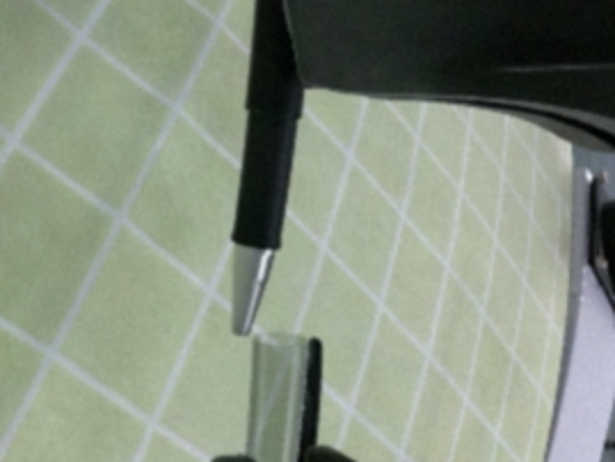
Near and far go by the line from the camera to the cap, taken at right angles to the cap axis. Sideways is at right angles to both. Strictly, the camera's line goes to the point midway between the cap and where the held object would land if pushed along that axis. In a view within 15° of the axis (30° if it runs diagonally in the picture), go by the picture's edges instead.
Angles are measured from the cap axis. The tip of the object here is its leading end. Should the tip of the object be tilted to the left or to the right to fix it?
The tip should be tilted to the right.
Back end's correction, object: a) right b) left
b
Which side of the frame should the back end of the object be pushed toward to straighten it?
Left
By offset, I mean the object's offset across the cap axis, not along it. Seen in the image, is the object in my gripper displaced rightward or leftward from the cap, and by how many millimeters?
Leftward, 7 mm
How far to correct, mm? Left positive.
-7 mm
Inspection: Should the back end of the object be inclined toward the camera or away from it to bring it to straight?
The back end should be inclined 2.9° away from the camera.
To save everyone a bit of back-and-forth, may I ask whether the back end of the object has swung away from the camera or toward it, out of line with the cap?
Toward
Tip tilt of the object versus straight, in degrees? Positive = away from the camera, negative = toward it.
+2.9°
